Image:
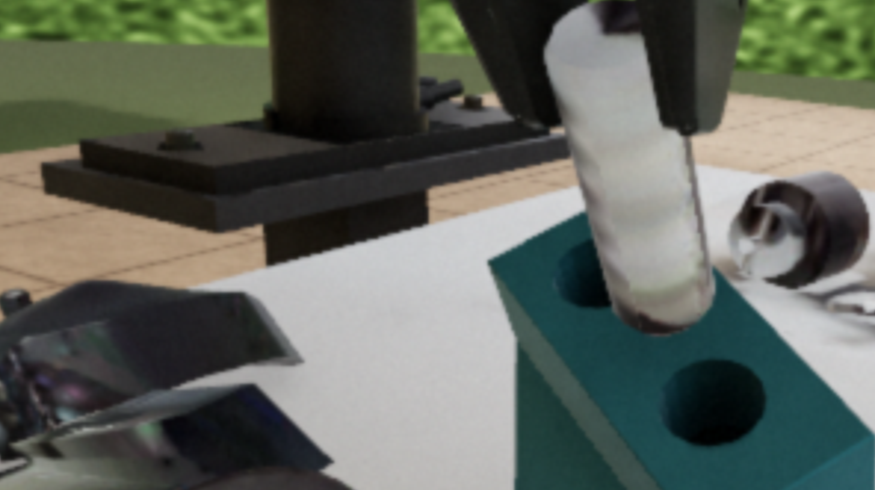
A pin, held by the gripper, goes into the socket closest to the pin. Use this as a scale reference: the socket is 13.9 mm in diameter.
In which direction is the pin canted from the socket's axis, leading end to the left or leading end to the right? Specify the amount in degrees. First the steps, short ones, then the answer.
Leading end at (665, 301)
30 mm back along its center line: (620, 98)
If it were straight, that would be at (624, 95)
The difference has a component of 4.2 px to the left
At about 10.42 px/mm, that's 4.2 / 10.42 = 0.4 mm
Its rear end leans asin(0.4 / 30) = 1° that way, so its leading end points to the right
=> right, 1 deg

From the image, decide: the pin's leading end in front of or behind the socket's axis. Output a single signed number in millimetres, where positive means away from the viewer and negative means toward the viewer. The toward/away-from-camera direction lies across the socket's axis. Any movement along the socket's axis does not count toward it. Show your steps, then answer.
Leading end at (665, 301), socket at (711, 401)
Gap along the axis ≈ 18.5 mm
Pushed straight in, it lands at (683, 395)
Its miss has a component of 10.4 px away from the viewer
Scale that way ≈ 6.15 px/mm
Offset = 10.4 / 6.15 = 1.7 mm
=> 1.7

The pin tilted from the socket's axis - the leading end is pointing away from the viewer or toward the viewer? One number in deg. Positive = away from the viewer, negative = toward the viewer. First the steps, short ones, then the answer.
Leading end at (665, 301)
30 mm back along its center line: (620, 98)
If it were straight, that would be at (624, 95)
The difference has a component of 2.7 px toward the viewer
At about 6.54 px/mm, that's 2.7 / 6.54 = 0.4 mm
Its rear end leans asin(0.4 / 30) = 1° that way, so its leading end points away from the viewer
=> 1
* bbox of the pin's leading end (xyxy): [613, 263, 716, 342]
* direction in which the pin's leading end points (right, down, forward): [0.14, 0.59, 0.80]
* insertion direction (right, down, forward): [0.12, 0.60, 0.79]
